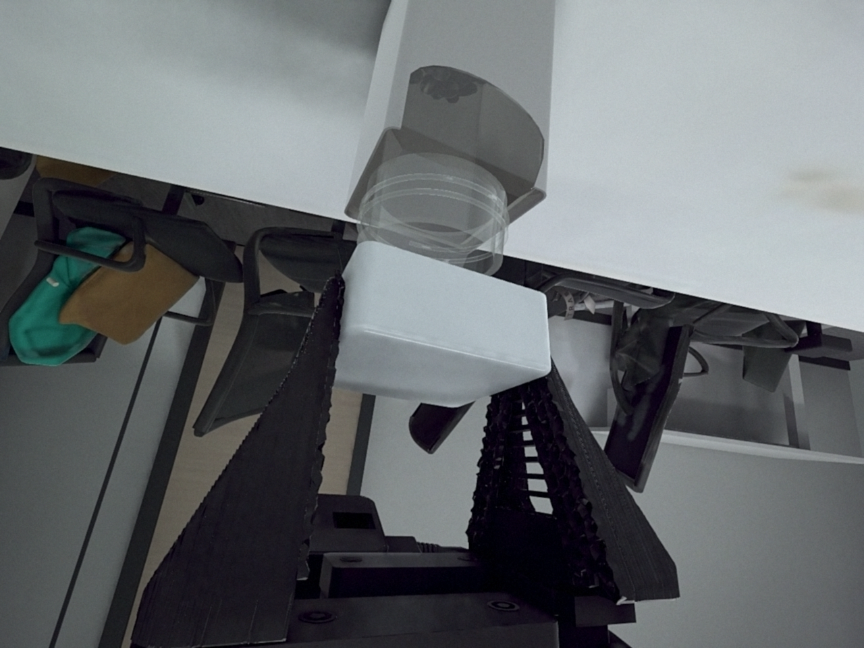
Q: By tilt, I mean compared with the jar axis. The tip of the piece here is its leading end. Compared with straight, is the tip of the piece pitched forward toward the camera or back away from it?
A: The tip is pitched back away from the camera.

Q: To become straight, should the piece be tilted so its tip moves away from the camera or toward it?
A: It should be tilted so its tip moves toward the camera.

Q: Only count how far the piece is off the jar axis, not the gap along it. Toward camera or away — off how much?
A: 3.3 mm toward the camera.

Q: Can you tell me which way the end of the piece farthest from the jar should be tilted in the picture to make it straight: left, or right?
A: Left

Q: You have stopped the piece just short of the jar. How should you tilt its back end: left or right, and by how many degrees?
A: Left, 3.3°
